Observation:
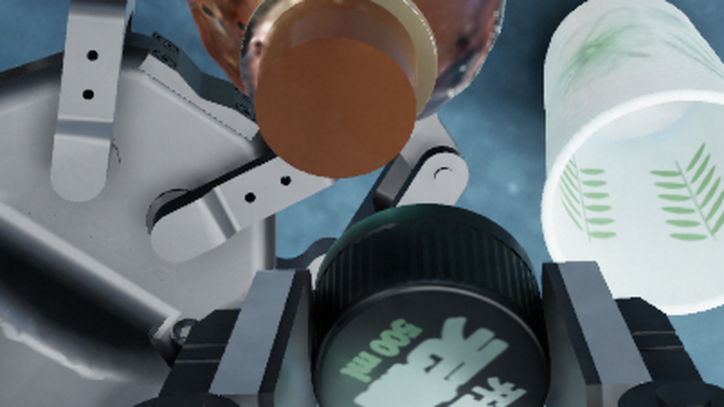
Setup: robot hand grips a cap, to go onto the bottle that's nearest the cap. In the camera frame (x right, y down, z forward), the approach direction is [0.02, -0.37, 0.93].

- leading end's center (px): (426, 296)
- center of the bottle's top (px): (335, 110)
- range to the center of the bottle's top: 18.1 cm
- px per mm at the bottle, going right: 6.5
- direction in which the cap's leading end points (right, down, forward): [0.01, -0.36, 0.93]
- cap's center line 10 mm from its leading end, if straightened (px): (426, 348)
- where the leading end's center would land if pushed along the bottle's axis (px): (425, 183)
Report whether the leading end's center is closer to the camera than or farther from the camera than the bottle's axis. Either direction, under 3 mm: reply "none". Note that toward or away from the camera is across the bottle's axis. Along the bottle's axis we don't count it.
farther
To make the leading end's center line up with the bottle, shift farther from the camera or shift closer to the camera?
closer
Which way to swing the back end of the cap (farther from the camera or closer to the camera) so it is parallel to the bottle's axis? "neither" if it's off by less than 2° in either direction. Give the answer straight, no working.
neither
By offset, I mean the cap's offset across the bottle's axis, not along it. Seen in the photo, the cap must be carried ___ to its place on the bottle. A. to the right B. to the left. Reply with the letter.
B
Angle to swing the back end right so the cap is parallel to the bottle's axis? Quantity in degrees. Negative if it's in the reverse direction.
-1
